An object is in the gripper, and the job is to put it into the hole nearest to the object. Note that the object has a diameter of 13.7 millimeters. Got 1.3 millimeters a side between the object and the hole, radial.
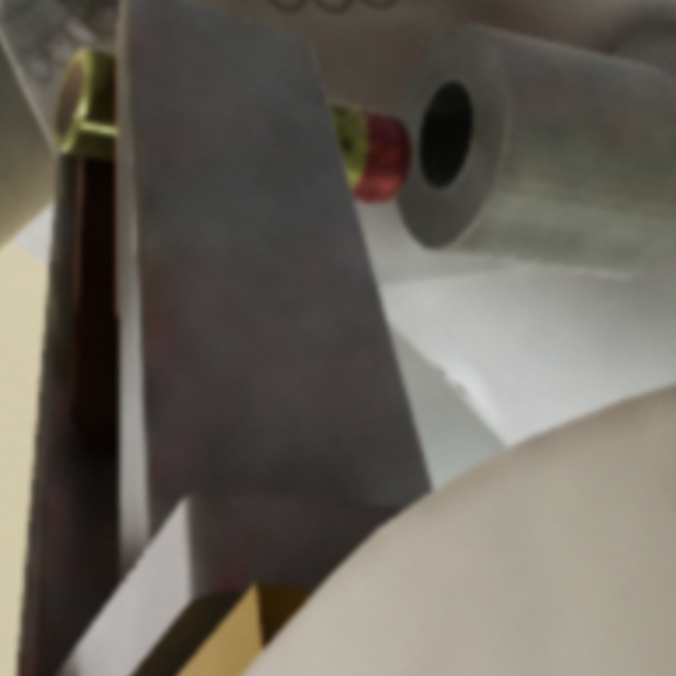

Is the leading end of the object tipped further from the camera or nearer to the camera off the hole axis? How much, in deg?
5 deg further
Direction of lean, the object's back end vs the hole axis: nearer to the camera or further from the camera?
Nearer
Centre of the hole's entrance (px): (444, 134)
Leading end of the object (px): (397, 162)
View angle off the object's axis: 59 deg
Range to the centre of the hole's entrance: 16.8 cm
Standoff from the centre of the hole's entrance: 6.8 mm
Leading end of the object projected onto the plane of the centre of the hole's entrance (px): (437, 169)
